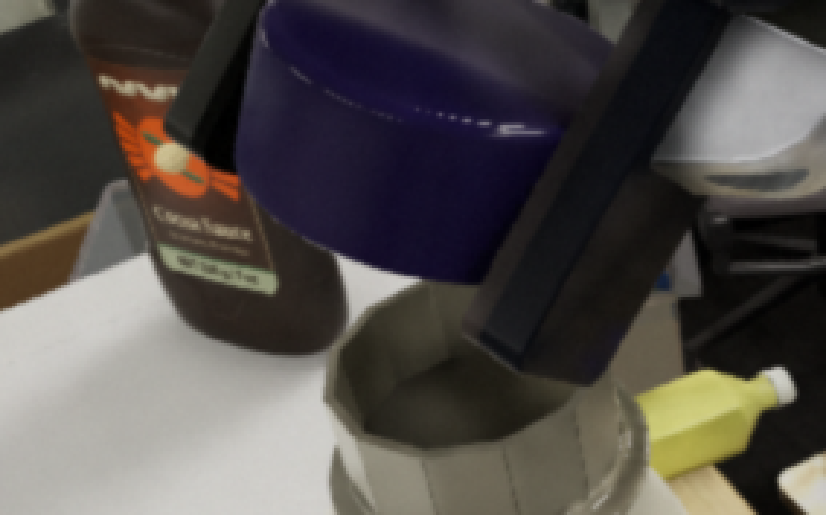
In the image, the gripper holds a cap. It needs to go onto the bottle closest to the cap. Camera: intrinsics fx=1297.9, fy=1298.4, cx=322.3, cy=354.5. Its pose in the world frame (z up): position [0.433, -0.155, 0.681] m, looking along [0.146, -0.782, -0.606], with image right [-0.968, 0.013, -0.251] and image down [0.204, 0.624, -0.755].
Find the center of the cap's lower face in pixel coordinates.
[419, 185]
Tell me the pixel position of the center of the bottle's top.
[463, 355]
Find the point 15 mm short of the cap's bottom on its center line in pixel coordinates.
[449, 57]
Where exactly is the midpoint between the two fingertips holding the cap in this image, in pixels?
[364, 266]
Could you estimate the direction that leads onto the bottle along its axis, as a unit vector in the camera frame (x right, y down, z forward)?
[0.25, 0.75, 0.61]
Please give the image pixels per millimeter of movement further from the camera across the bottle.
5.2
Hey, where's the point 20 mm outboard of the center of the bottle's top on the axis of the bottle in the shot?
[430, 219]
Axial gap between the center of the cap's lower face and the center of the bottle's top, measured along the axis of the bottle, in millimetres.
24.4 mm
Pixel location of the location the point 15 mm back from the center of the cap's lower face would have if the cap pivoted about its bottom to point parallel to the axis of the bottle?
[389, 63]
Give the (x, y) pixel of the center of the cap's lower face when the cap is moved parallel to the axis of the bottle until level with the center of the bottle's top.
[460, 353]
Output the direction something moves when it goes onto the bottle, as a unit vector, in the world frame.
[0.00, 0.00, -1.00]
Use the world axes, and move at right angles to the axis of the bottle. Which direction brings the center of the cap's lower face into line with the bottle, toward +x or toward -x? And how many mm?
-x, 0.3 mm
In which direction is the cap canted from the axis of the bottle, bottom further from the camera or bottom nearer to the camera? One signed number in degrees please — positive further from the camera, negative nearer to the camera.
-1
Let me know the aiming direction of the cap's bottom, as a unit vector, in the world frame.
[0.41, 0.04, -0.91]
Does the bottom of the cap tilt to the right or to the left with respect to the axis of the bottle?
left
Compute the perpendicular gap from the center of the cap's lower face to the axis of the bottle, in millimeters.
0.5 mm
